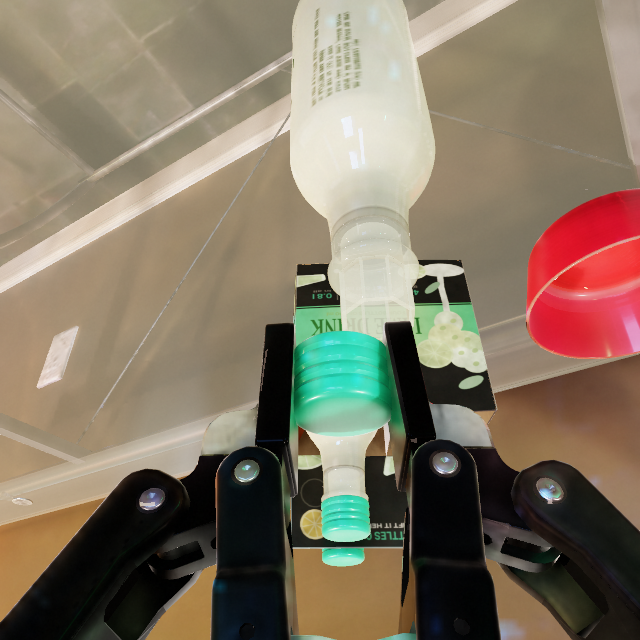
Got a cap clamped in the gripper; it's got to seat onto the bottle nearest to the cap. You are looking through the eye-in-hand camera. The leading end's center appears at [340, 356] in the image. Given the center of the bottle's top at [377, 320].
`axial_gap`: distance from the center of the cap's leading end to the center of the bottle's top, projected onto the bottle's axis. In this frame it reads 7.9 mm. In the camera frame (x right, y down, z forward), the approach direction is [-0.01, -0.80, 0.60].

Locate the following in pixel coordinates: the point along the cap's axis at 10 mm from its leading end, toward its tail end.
[341, 390]
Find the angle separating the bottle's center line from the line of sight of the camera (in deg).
54
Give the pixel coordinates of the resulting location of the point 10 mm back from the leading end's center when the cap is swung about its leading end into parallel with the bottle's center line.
[341, 390]
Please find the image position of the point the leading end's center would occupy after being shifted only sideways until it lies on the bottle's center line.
[380, 345]
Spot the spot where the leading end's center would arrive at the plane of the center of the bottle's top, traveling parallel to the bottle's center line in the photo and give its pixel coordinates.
[339, 331]
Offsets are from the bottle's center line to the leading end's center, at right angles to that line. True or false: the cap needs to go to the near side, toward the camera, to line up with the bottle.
True
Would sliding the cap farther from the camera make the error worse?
Yes
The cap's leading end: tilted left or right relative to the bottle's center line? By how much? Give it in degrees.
0°
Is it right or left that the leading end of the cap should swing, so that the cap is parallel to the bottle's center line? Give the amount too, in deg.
0°
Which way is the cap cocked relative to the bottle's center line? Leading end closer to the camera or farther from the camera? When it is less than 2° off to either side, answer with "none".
none
